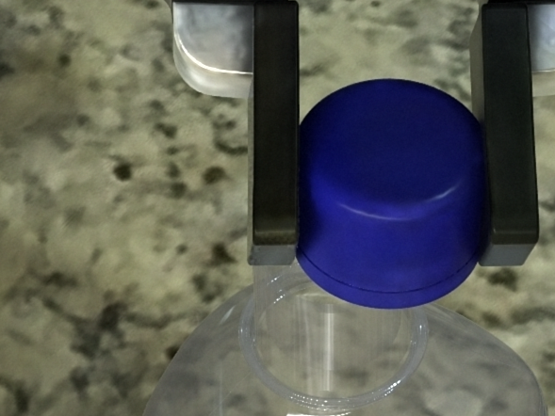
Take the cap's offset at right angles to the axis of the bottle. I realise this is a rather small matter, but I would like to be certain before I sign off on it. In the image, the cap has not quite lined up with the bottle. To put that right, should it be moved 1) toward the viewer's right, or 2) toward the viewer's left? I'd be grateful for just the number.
2
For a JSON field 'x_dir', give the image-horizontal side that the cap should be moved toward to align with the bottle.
left
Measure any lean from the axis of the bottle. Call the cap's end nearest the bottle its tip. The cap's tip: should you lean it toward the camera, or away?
away
